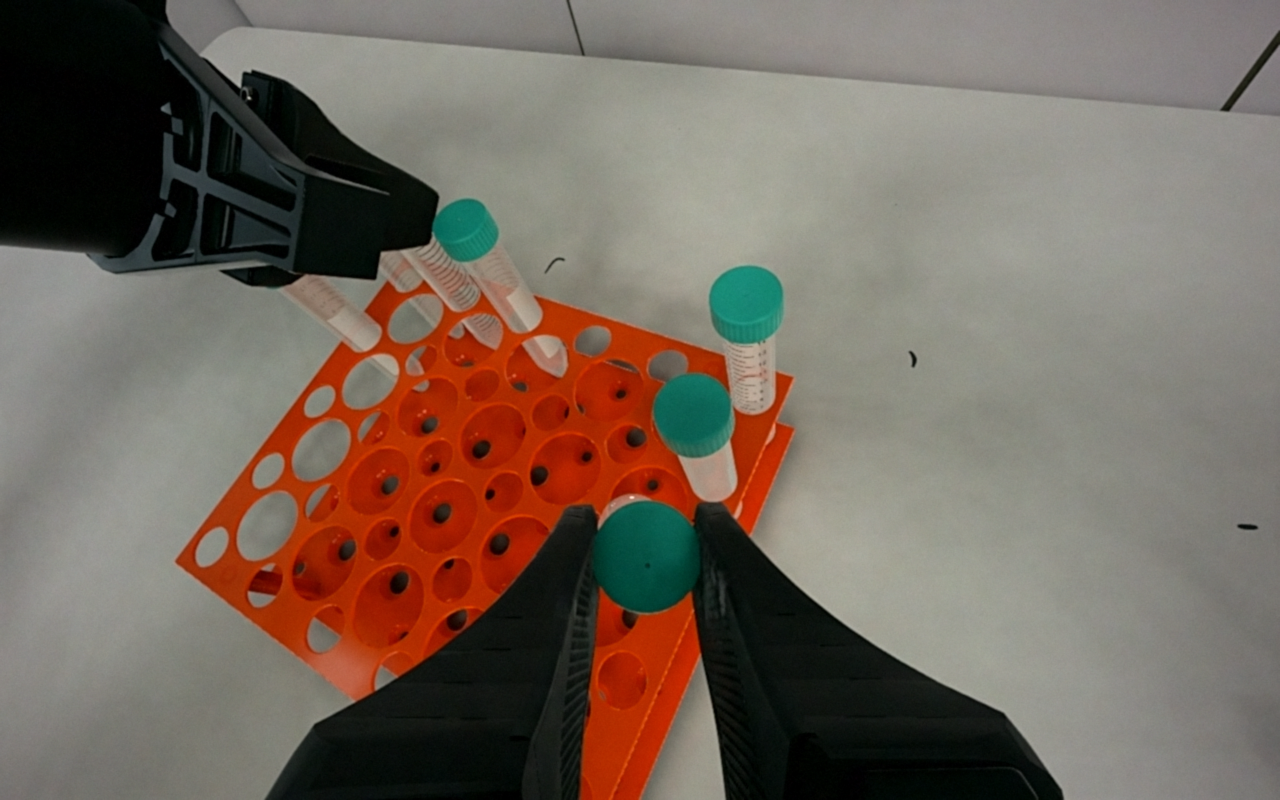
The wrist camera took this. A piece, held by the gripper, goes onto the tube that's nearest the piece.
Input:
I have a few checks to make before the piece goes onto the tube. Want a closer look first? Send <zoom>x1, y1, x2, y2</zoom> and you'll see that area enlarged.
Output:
<zoom>590, 430, 900, 740</zoom>
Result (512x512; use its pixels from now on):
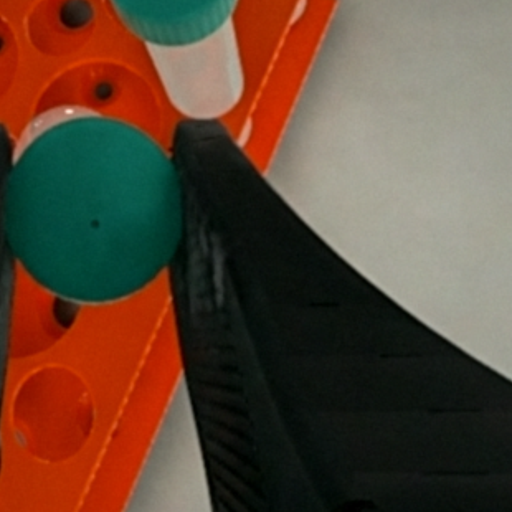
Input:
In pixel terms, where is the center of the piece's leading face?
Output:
(92, 213)
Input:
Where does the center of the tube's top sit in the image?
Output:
(66, 159)
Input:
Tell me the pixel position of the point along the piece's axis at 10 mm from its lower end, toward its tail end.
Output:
(94, 205)
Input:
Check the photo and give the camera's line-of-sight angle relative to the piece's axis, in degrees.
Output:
5°
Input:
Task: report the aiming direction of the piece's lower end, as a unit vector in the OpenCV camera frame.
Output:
[-0.01, 0.35, 0.94]
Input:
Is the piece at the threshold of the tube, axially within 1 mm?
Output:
No
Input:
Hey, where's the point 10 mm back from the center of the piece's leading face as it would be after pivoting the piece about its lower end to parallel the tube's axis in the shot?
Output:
(74, 196)
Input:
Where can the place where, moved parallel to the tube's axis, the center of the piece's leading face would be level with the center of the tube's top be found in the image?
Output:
(118, 237)
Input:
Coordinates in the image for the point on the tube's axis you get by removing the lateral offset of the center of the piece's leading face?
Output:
(36, 126)
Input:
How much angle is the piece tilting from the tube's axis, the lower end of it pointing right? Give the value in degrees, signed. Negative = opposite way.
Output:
-13
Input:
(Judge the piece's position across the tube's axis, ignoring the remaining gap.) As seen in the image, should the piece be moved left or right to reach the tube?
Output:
Left
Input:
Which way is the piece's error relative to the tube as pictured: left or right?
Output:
Right
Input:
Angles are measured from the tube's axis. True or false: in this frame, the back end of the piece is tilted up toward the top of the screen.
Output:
False
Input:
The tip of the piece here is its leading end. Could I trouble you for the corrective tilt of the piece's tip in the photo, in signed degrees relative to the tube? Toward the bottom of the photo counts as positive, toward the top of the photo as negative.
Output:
+6°
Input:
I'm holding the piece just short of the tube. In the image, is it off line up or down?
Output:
down
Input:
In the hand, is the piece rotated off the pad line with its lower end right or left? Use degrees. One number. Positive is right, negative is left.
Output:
0
